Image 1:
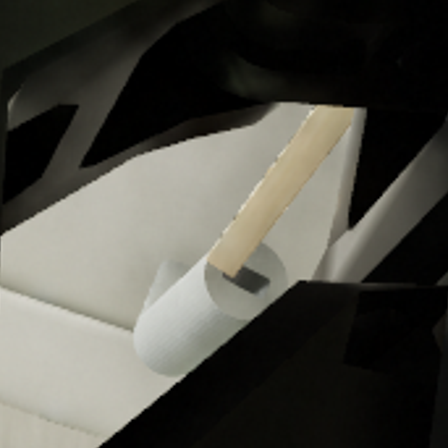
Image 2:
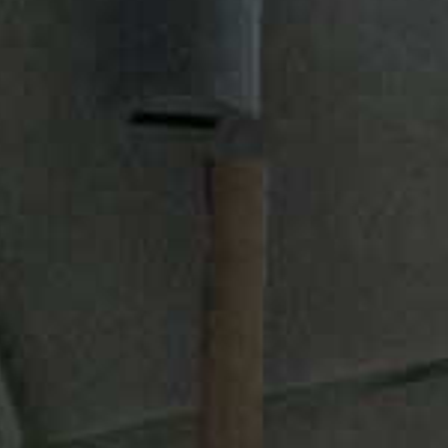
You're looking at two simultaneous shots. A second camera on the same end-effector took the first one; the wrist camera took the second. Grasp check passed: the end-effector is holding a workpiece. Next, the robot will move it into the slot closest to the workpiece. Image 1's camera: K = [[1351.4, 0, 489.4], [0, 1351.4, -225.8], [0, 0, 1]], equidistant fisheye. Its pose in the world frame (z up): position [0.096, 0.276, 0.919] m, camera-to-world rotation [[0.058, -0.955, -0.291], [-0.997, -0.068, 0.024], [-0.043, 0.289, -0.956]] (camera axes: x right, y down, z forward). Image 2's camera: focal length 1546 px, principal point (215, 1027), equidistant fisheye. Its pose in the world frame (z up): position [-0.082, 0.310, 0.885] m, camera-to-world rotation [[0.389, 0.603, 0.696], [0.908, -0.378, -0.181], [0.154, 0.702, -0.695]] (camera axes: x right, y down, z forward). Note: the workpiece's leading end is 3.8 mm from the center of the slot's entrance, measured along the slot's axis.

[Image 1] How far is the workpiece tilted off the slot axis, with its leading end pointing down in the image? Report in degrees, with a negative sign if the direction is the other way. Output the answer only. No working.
12
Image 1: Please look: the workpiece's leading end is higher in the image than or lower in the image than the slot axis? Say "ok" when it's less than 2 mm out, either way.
ok
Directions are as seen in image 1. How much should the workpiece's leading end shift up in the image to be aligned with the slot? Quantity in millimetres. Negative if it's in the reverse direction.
0
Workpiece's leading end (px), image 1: (220, 265)
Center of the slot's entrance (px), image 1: (246, 278)
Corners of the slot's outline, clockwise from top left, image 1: (230, 257), (271, 280), (262, 299), (220, 276)
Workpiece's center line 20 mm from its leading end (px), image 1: (264, 207)
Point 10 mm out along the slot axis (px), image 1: (265, 263)
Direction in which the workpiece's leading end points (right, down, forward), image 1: [-0.47, 0.70, 0.53]
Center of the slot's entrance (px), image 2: (174, 120)
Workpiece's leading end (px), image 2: (236, 157)
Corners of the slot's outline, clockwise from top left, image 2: (133, 111), (222, 117), (214, 129), (127, 123)
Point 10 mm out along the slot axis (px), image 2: (172, 222)
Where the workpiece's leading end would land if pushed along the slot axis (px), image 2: (237, 119)
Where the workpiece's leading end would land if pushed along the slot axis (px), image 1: (214, 271)
